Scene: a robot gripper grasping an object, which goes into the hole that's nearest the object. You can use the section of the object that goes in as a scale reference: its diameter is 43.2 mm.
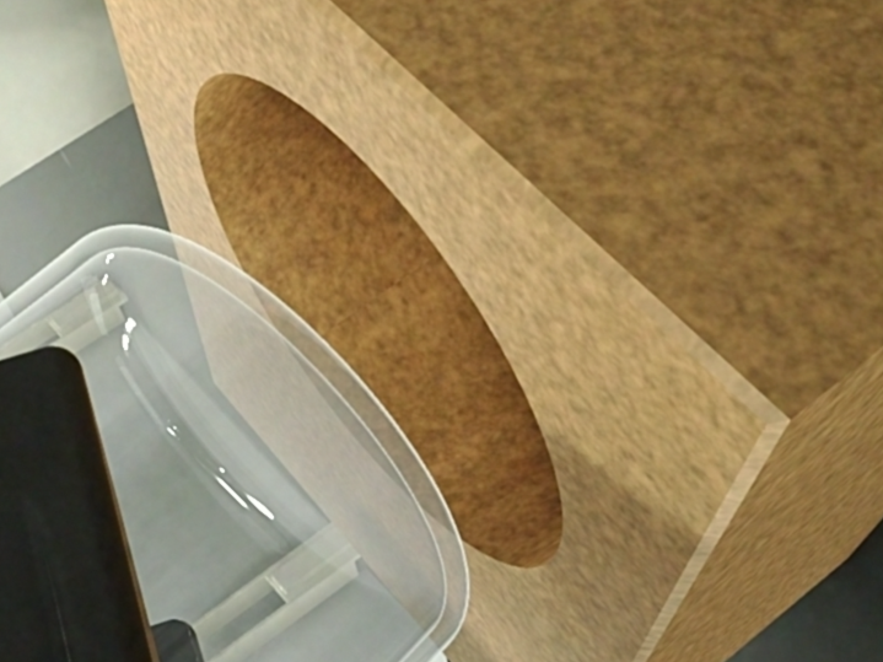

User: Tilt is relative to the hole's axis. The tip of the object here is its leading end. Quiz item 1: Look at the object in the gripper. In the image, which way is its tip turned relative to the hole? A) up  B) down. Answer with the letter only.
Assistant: A
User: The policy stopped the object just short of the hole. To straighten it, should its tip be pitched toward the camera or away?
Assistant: Its tip should be pitched toward the camera.
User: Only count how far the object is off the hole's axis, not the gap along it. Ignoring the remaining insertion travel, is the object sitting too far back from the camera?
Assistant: Yes.
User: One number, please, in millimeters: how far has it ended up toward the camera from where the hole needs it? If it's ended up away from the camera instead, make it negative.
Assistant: -8.3 mm
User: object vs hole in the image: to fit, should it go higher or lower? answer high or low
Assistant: high
